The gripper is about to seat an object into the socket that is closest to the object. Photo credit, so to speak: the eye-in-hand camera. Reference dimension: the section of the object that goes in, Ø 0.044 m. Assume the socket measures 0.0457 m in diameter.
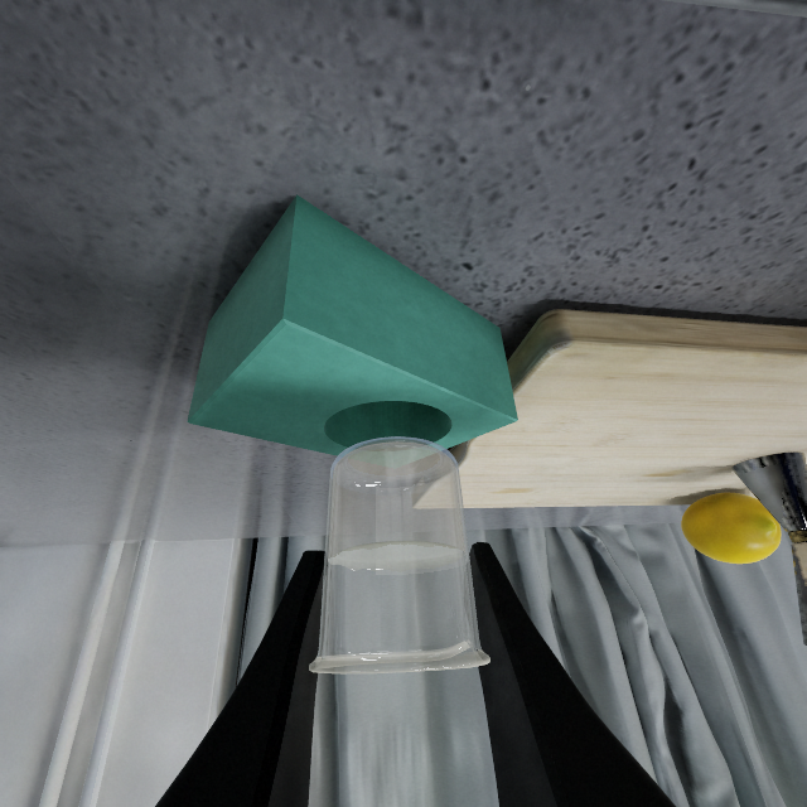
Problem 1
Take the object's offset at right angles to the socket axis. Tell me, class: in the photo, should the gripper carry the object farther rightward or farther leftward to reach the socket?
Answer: It should carry it farther leftward.
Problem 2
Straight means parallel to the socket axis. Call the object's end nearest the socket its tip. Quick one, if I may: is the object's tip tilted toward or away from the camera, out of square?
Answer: Away
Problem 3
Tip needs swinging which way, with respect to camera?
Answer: Toward the camera.
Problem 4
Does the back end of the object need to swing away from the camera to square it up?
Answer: Yes
